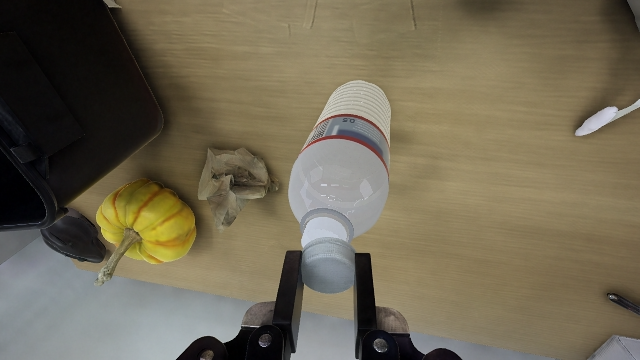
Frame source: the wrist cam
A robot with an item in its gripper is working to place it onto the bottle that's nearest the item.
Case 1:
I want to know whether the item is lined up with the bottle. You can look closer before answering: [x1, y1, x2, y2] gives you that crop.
[290, 200, 390, 300]
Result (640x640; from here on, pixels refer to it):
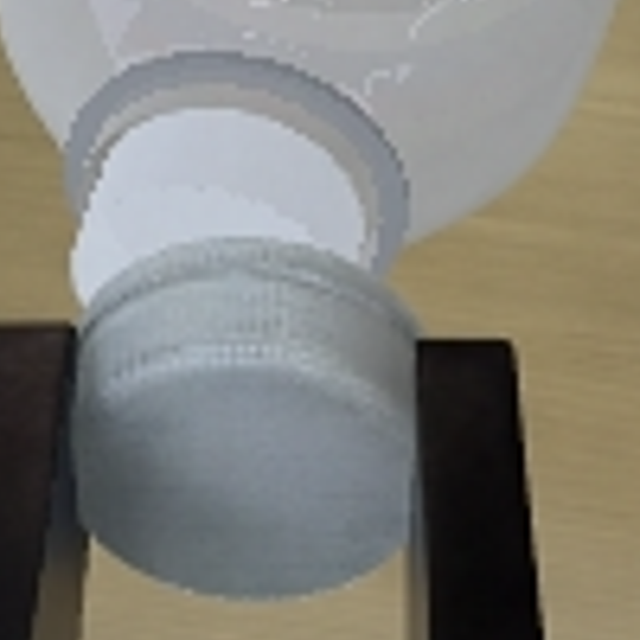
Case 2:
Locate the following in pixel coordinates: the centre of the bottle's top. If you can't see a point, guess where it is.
[207, 291]
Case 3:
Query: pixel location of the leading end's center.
[251, 369]
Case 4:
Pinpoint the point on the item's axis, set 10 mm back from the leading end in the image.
[245, 474]
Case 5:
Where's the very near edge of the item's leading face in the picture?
[284, 238]
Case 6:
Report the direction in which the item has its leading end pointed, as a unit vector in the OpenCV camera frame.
[0.07, -0.54, 0.84]
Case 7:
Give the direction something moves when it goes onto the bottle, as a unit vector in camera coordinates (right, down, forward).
[0.20, -0.55, 0.81]
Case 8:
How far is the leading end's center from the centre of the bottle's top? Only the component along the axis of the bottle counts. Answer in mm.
4.8 mm
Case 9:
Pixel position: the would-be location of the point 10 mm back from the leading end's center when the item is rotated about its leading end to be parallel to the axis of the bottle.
[226, 474]
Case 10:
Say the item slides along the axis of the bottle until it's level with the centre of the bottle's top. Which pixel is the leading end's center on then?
[261, 323]
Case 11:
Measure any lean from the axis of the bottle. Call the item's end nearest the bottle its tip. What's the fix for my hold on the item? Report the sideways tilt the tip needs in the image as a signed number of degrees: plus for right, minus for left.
7°
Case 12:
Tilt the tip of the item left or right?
Right
